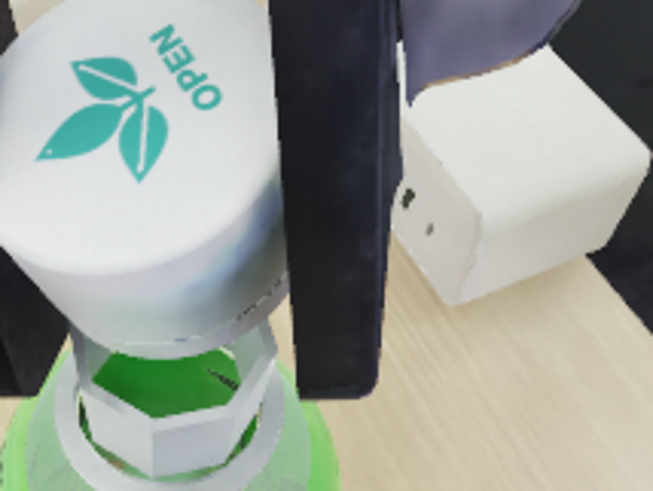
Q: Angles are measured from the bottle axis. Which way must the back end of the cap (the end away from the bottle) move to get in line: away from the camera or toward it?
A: Away from the camera
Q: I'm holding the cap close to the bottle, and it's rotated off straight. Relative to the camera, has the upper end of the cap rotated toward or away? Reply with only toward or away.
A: toward
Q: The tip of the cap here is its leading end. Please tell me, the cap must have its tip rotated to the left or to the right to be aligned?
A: To the left.
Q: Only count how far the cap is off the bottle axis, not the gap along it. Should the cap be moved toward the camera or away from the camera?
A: toward the camera
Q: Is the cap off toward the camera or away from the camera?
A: away from the camera
